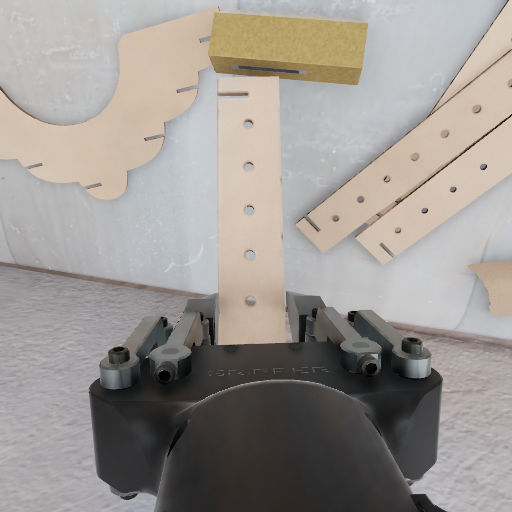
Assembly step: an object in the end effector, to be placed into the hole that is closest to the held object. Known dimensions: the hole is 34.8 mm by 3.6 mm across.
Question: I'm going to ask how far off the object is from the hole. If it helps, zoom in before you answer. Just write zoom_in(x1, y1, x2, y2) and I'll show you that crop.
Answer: zoom_in(60, 0, 360, 300)
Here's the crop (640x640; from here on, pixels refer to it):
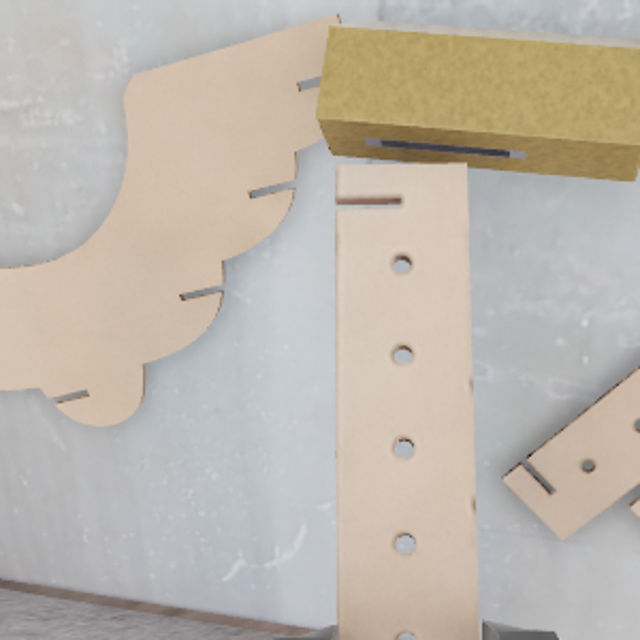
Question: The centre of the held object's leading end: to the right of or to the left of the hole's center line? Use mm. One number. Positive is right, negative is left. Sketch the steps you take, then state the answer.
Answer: Leading end at (401, 167), hole at (444, 148)
Gap along the axis ≈ 8.7 mm
Pushed straight in, it lands at (405, 135)
Its miss has a component of 40.3 px left
Scale that way ≈ 3.81 px/mm
Offset = 40.3 / 3.81 = 10.6 mm
So: -10.6
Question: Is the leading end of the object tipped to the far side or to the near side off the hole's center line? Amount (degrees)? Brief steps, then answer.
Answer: If it were straight, the object would be seen about 65° from end-on
It's seen about 60° from end-on
Its tail end leans 65 - 60 = 5° to the near side, so its leading end points to the far side
So: far side, 5°
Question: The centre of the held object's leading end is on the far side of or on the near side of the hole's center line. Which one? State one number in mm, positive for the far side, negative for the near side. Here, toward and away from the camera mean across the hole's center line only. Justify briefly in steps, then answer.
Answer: Leading end at (401, 167), hole at (444, 148)
Gap along the axis ≈ 8.7 mm
Pushed straight in, it lands at (405, 135)
Its miss has a component of 6.5 px to the near side
Scale that way ≈ 1.81 px/mm
Offset = 6.5 / 1.81 = 3.6 mm
So: -3.6
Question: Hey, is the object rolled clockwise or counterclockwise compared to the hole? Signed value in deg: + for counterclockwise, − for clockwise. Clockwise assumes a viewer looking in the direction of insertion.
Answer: -6
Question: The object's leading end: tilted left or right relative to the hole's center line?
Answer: left
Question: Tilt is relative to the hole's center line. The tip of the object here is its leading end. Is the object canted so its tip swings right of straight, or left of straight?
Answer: Left
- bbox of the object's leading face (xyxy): [334, 163, 466, 171]
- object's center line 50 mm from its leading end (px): (403, 351)
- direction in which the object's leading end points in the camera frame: [-0.02, -0.99, 0.15]
